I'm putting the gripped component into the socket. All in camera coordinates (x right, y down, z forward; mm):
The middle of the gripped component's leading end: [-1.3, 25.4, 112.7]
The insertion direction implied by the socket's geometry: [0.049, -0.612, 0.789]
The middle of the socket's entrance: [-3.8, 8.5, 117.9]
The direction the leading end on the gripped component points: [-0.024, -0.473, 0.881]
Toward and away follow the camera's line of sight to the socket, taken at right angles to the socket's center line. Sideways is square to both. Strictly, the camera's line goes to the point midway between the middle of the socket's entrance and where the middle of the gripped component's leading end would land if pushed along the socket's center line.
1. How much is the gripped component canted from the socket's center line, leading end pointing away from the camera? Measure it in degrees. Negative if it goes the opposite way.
9.8
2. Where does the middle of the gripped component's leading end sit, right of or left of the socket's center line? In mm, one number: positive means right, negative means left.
4.0
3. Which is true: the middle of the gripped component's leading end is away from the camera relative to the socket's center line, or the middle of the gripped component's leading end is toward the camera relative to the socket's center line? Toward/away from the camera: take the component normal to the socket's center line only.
away
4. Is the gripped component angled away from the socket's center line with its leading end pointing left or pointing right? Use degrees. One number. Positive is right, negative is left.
-3.4
